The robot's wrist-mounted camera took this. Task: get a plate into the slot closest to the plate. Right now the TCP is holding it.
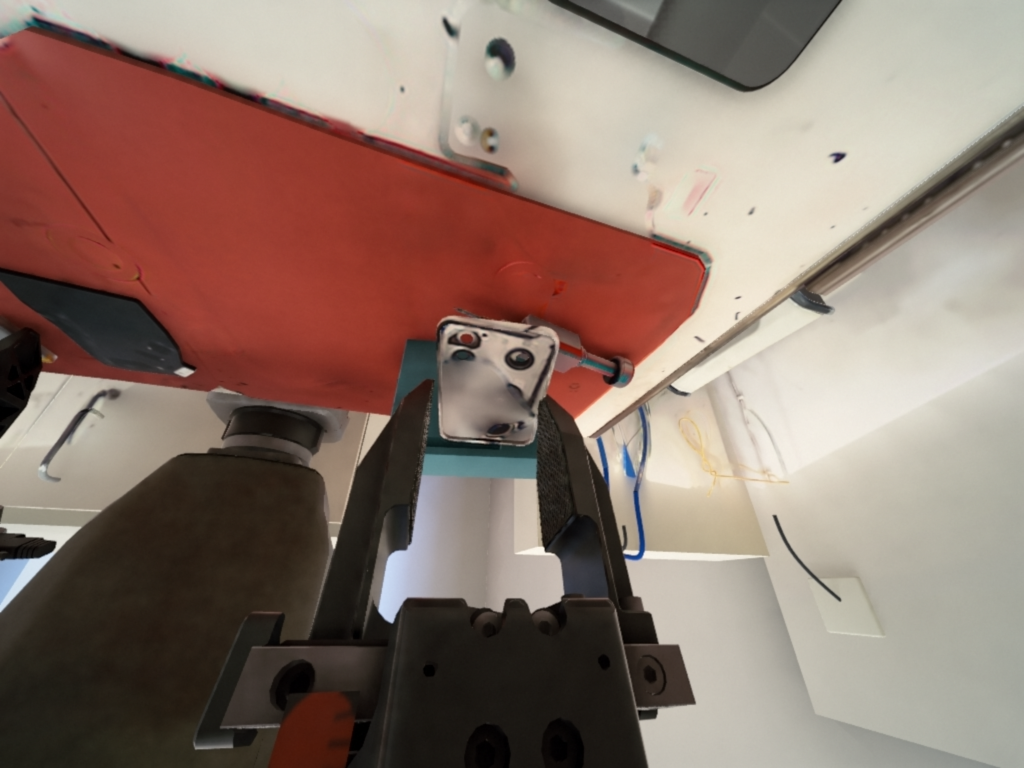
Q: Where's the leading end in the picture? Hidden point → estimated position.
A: (486, 441)
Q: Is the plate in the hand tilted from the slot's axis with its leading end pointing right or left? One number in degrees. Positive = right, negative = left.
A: -2.3
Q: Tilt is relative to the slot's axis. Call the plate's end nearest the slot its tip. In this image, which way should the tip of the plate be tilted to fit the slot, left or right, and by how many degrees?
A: Right, 2.3 degrees
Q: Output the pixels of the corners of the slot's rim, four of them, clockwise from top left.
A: (413, 436), (501, 440), (501, 449), (411, 446)
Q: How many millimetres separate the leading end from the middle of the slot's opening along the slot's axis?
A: 14.3 mm
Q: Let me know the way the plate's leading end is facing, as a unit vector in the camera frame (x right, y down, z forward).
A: [-0.13, 0.69, 0.71]
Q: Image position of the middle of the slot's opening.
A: (457, 443)
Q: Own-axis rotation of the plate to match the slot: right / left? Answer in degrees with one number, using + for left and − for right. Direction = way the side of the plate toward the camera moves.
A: -1.1
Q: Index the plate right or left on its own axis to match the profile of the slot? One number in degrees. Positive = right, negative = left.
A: 1.1
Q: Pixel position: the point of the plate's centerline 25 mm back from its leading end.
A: (491, 403)
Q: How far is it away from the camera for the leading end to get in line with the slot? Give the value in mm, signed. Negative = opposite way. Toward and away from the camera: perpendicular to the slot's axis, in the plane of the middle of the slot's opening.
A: 4.8
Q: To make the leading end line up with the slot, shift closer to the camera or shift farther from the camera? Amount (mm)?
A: 4.8 mm farther
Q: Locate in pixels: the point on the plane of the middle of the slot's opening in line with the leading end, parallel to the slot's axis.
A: (485, 452)
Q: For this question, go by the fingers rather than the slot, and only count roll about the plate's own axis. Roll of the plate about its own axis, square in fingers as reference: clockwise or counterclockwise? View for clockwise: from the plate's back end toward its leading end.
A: clockwise
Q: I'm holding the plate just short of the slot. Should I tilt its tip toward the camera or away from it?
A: Away from the camera.
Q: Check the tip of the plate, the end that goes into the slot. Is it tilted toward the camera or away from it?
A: Toward the camera
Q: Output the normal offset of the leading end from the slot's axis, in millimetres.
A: 13.9
